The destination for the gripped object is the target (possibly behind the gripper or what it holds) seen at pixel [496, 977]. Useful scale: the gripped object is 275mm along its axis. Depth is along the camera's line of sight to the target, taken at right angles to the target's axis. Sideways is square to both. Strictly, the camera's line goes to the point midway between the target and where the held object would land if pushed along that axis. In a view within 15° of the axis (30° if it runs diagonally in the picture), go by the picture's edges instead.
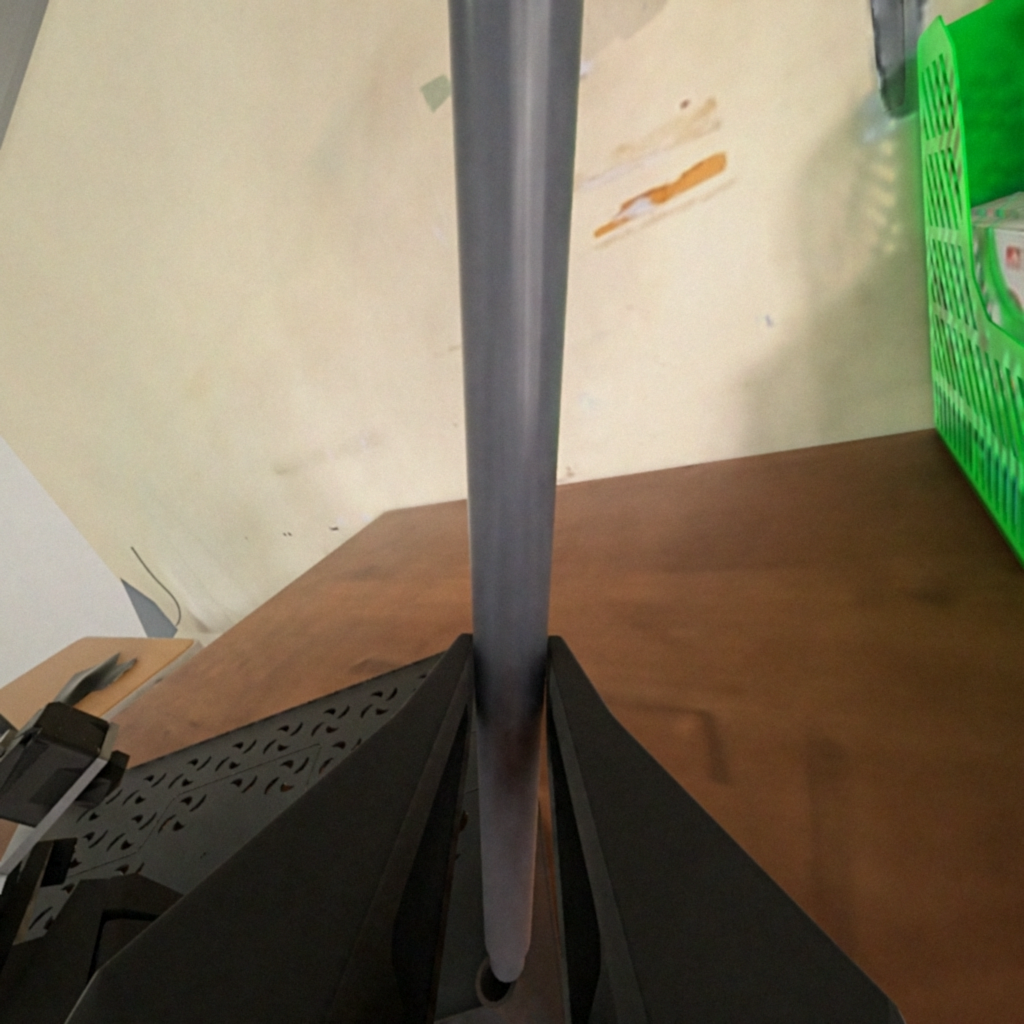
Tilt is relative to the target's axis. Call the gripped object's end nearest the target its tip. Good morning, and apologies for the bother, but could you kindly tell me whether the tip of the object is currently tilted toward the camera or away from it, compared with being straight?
Away
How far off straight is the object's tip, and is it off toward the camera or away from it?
19°, away from the camera
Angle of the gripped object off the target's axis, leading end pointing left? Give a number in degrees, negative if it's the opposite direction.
+13
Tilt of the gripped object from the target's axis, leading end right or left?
Left
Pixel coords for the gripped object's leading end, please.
(507, 959)
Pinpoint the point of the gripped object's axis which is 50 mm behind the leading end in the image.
(507, 890)
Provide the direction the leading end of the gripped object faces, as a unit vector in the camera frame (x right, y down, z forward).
[-0.01, 0.89, 0.47]
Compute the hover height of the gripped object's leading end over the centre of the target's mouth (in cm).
0.53 cm
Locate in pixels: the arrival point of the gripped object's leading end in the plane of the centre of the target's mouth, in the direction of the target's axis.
(512, 966)
